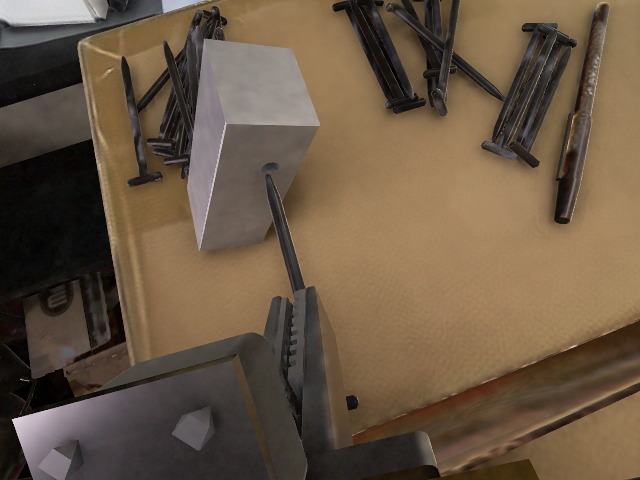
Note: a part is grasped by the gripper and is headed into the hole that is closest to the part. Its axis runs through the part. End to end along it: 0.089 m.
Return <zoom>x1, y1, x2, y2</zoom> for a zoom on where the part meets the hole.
<zoom>230, 140, 330, 240</zoom>
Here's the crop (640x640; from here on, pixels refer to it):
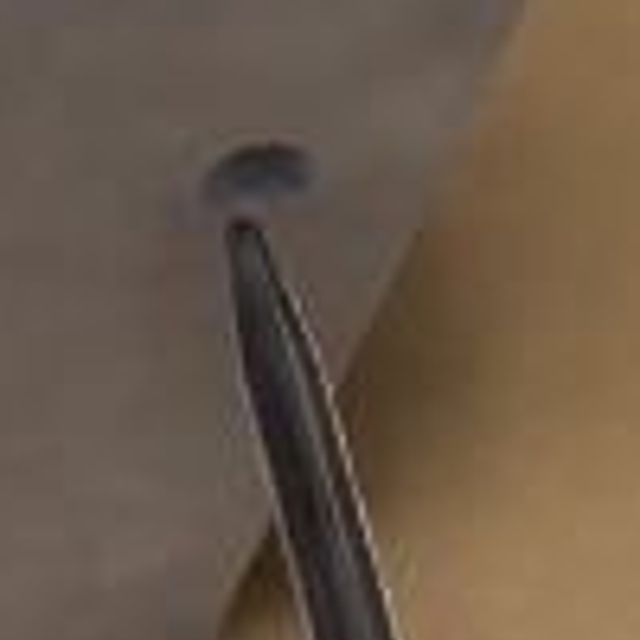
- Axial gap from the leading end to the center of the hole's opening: 1.3 mm
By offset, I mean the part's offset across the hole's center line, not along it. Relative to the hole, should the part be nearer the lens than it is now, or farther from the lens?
Nearer
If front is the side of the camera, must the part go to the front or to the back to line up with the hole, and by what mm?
To the front, 1.4 mm.
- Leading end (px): [238, 219]
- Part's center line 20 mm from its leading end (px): [328, 546]
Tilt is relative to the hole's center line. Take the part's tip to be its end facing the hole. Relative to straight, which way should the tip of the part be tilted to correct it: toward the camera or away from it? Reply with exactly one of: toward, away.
away
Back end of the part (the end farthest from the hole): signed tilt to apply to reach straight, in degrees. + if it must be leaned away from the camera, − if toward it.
-16°
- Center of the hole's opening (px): [259, 180]
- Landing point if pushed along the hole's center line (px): [233, 201]
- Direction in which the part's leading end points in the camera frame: [-0.27, -0.96, 0.10]
